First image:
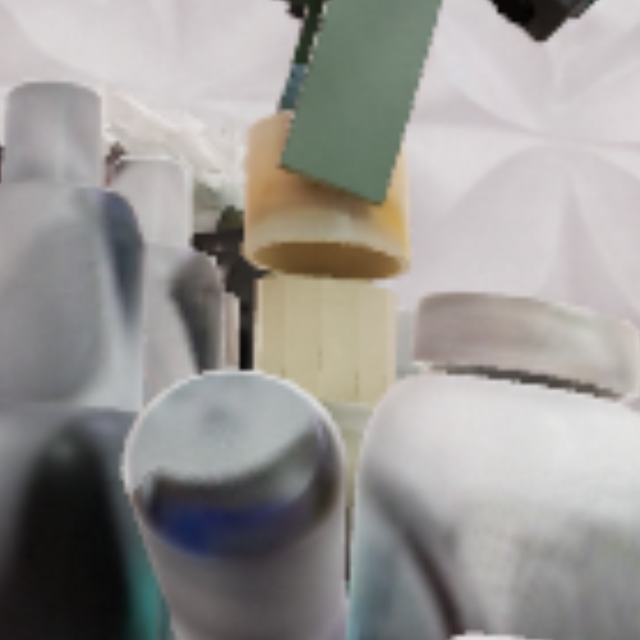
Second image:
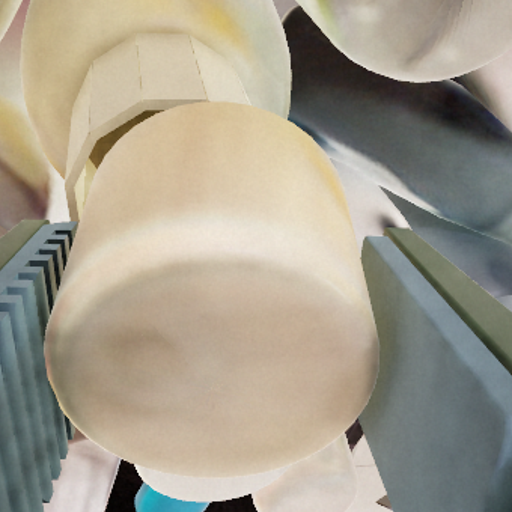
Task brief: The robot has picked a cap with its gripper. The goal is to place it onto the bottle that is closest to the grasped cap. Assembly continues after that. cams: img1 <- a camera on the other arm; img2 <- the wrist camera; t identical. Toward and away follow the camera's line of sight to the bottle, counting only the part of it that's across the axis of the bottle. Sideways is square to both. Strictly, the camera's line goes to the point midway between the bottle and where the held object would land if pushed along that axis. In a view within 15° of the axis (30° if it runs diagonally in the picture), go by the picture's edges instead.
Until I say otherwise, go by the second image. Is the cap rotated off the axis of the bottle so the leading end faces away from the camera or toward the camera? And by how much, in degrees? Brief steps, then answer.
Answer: Leading end at [218, 235]
30 mm back along its center line: [217, 374]
If it were straight, that would be at [250, 374]
The difference has a component of 4.8 px toward the camera
At about 5.86 px/mm, that's 4.8 / 5.86 = 0.8 mm
Its back end leans asin(0.8 / 30) = 2° that way, so its leading end points away from the camera
Final answer: away, 2°

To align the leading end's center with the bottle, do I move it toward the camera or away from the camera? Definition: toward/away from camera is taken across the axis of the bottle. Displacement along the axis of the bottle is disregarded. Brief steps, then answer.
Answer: The second image: leading end at [218, 235], bottle at [176, 210]
The first image: leading end at [327, 261], bottle at [327, 286]
Let g be the gap along the axis, d the offset away from the second image's camera, and s the offset to the right in the second image
s ≈ 5.5 mm
In the second image it looks 4.4 mm out along the axis: 0.5 g + 0.86 d - 0.05 s = 4.4
In the first image it looks 6.0 mm out along the axis: 0.99 g + 0.04 d + 0.11 s = 6.0
Solving: g = 5.4 mm, d = 2.3 mm
Final answer: toward

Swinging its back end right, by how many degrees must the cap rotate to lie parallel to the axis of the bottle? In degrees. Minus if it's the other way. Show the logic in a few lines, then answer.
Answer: Leading end at [218, 235]
30 mm back along its center line: [217, 374]
If it were straight, that would be at [250, 374]
The difference has a component of 31.9 px left
At about 8.47 px/mm, that's 31.9 / 8.47 = 3.8 mm
Its back end leans asin(3.8 / 30) = 7° that way, so its leading end points right
Final answer: 7

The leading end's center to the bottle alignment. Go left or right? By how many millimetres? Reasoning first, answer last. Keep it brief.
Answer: Leading end at [218, 235], bottle at [176, 210]
Gap along the axis ≈ 5.4 mm
Pushed straight on, it lands at [213, 216]
Its miss has a component of 35.1 px right
Scale that way ≈ 6.34 px/mm
Offset = 35.1 / 6.34 = 5.5 mm
Final answer: left, 5.5 mm
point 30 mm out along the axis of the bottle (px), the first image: [329, 167]
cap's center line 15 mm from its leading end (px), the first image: [327, 202]
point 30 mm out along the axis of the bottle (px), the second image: [196, 338]
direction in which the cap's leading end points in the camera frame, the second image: [-0.01, -0.72, 0.69]
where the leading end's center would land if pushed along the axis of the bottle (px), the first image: [326, 283]
